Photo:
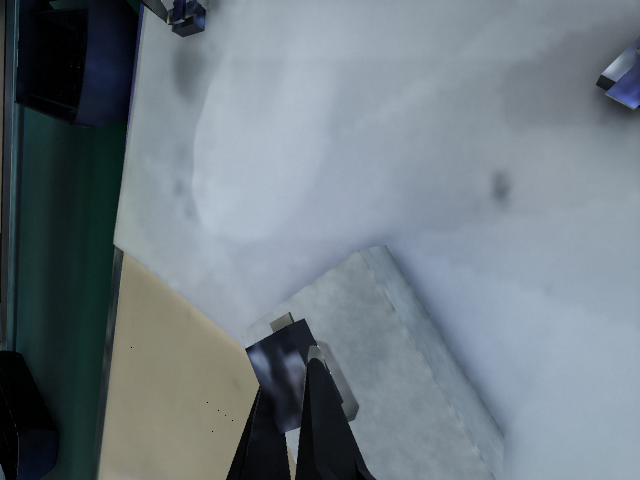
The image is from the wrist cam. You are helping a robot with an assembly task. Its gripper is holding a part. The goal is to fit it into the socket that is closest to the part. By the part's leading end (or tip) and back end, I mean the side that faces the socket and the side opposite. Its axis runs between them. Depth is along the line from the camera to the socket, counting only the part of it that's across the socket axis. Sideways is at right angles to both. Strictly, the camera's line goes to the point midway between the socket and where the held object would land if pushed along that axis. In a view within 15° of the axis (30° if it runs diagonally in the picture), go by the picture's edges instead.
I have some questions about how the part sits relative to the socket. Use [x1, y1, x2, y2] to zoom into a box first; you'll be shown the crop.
[230, 130, 580, 480]
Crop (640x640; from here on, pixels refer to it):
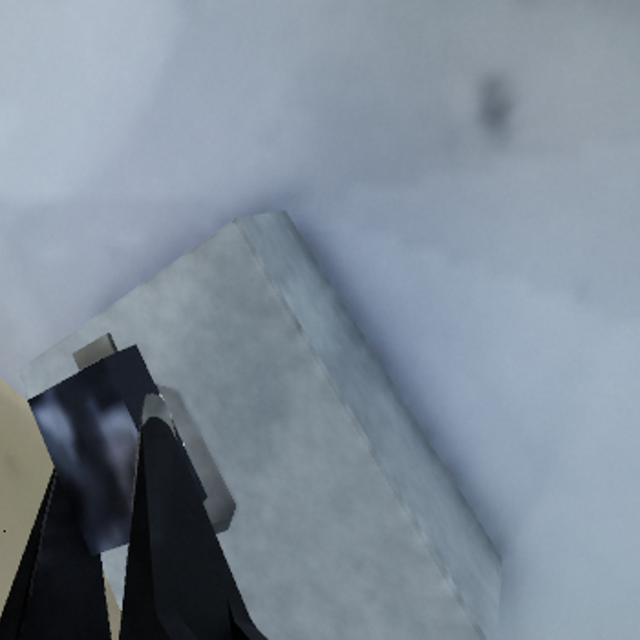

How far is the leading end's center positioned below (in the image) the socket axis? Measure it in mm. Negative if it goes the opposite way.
-9

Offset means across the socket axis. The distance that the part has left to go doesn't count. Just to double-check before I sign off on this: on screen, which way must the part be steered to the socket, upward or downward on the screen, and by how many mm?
Downward, 9 mm

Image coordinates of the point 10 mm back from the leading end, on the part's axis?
(106, 451)

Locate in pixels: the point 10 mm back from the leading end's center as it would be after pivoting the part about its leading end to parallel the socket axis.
(104, 452)

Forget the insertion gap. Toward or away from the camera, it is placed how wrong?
Too much toward the camera

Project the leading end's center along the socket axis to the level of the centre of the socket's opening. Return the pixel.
(222, 375)

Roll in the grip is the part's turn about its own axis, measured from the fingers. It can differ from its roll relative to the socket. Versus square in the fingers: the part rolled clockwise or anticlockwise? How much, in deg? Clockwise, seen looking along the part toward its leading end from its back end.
Clockwise, 1°

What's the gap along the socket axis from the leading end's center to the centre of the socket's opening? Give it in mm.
31 mm

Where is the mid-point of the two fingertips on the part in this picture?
(113, 417)

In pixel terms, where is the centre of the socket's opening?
(175, 460)

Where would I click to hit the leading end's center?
(140, 428)

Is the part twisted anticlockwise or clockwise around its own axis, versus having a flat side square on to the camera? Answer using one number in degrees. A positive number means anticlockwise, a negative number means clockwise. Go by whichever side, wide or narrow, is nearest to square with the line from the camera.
-7

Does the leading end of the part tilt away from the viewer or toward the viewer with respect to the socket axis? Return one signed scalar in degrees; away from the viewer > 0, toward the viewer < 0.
+3

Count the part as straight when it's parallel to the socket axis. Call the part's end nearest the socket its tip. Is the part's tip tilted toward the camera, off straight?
No.

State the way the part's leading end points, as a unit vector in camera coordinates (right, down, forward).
[0.51, -0.02, 0.86]

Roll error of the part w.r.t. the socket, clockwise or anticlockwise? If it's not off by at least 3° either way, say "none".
none

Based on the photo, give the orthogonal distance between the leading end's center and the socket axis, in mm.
26 mm

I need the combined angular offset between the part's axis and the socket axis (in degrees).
3°
